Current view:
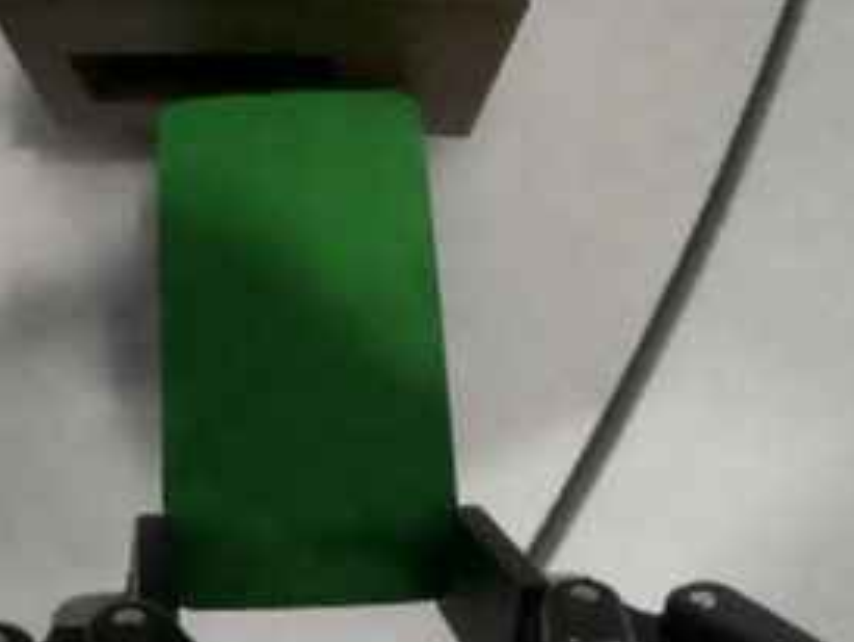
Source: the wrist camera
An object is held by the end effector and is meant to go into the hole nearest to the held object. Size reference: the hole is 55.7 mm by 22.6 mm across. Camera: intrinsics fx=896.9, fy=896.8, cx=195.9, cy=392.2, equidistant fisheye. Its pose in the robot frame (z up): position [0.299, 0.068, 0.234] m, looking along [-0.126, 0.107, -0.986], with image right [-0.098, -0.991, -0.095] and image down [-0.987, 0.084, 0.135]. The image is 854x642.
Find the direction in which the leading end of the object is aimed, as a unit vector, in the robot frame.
[0.95, -0.04, -0.31]
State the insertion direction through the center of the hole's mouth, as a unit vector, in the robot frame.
[0.95, -0.12, -0.28]
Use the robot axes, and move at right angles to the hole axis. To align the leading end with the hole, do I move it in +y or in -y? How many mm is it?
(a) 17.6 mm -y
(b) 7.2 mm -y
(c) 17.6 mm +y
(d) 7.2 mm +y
c
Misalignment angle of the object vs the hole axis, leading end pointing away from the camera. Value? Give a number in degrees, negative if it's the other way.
2
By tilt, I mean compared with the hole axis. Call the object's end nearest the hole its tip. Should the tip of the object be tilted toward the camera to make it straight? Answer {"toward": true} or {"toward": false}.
{"toward": true}
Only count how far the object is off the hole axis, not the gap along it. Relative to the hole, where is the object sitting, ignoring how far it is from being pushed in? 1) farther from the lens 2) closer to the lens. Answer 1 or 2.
1
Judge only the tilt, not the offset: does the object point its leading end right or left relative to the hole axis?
Left
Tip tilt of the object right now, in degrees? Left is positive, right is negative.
+5°
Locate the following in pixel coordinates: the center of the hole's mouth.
[204, 78]
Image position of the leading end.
[287, 114]
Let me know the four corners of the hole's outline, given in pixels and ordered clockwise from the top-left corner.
[65, 54], [337, 55], [332, 105], [87, 102]
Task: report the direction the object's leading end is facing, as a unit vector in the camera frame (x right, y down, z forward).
[-0.03, -0.98, 0.18]
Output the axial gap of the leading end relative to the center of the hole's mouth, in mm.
4.9
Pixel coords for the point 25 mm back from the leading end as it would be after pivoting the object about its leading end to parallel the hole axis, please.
[284, 221]
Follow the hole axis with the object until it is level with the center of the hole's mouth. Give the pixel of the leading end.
[288, 94]
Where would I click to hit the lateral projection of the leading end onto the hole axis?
[203, 98]
